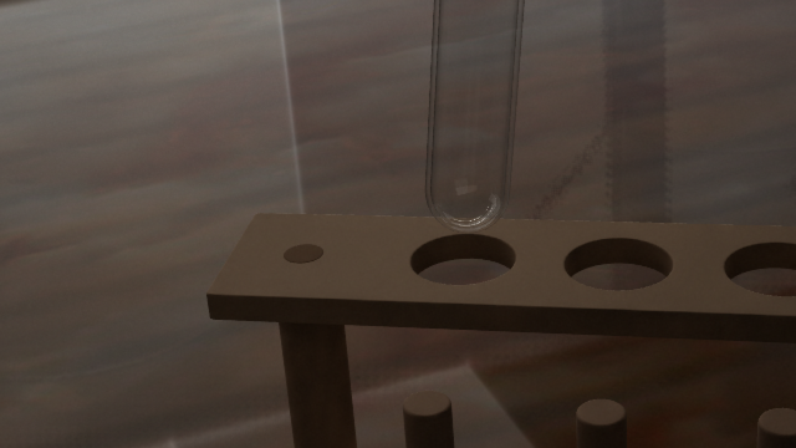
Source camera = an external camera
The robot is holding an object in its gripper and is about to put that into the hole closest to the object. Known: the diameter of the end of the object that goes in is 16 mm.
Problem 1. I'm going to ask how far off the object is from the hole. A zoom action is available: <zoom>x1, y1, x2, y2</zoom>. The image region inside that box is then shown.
<zoom>220, 0, 660, 440</zoom>
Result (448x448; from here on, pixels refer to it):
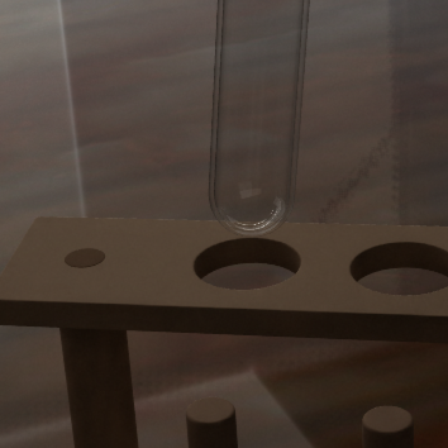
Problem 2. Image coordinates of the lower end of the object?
(249, 232)
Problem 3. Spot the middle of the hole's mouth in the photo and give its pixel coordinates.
(247, 262)
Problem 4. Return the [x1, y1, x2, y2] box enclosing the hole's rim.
[194, 238, 300, 289]
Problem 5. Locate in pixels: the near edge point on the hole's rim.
(248, 289)
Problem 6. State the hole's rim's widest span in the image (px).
107
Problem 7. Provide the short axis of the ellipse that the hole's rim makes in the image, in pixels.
51
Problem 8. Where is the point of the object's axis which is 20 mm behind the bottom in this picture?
(255, 133)
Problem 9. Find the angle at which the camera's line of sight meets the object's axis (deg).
64
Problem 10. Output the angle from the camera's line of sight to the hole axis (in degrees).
62
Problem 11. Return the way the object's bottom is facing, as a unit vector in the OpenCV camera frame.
[-0.04, 0.90, 0.44]
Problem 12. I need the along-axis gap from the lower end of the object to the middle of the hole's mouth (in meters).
0.0028
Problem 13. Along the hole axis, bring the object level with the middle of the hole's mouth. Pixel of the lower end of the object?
(250, 246)
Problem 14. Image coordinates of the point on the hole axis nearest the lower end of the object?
(246, 249)
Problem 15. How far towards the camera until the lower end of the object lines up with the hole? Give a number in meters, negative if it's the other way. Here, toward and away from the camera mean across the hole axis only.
0.0065
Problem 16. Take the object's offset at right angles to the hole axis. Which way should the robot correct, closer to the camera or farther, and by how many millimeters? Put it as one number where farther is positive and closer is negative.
-6.5 mm
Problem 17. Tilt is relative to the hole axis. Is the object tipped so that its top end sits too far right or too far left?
right
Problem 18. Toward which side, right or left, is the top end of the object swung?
right
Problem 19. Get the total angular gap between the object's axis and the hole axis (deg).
6
